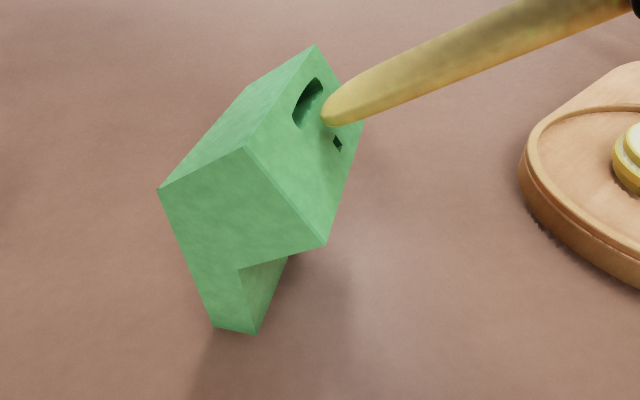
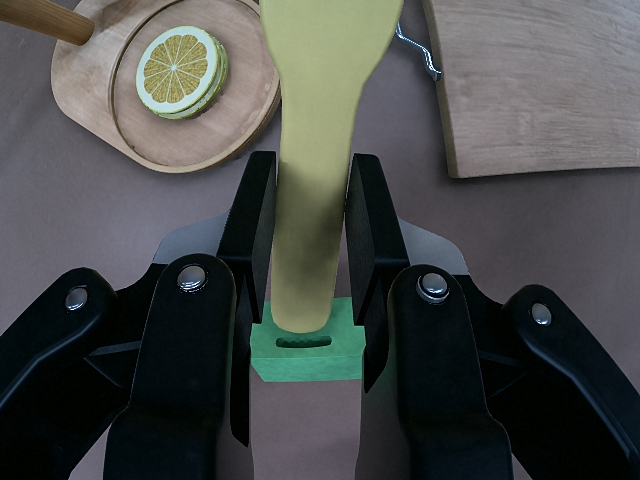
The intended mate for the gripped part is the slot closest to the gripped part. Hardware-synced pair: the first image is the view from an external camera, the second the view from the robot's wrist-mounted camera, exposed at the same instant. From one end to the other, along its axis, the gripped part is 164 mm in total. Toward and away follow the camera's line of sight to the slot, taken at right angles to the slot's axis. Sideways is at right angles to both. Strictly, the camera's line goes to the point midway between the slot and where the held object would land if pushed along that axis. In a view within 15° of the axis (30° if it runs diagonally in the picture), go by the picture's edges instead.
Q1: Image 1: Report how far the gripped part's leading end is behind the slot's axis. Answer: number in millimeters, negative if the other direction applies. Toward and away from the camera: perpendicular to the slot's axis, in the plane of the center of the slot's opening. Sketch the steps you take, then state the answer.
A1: Image 1: leading end at [326, 107], slot at [308, 100]
Image 2: leading end at [299, 330], slot at [303, 342]
Let g be the gap along the axis, d the offset away from image 1's camera, and s the offset downward in image 1
s ≈ 4.1 mm
In image 1 it looks 3.6 mm out along the axis: 0.89 g + 0.46 d - 0.01 s = 3.6
In image 2 it looks -0.2 mm across the axis (right is positive): -0.83 d + 0.56 s = -0.2
Solving: g = 2.5 mm, d = 3.0 mm
=> 3.0
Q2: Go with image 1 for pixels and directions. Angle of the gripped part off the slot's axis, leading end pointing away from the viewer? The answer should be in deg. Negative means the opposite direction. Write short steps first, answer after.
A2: If it were straight, the gripped part would be seen about 64° from end-on
It's seen about 54° from end-on
Its tail end leans 64 - 54 = 10° toward the viewer, so its leading end points away from the viewer
=> 10
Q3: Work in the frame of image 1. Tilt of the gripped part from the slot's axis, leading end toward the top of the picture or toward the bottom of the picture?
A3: Up
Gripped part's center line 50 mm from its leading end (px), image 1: [514, 25]
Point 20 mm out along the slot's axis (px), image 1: [371, 67]
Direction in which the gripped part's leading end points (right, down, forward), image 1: [-0.73, 0.17, 0.66]
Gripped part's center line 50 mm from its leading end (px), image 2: [305, 258]
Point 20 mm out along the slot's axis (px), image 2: [296, 320]
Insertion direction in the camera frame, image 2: [0.10, 0.71, 0.70]
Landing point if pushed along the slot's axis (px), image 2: [300, 333]
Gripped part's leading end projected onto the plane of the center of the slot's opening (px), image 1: [319, 111]
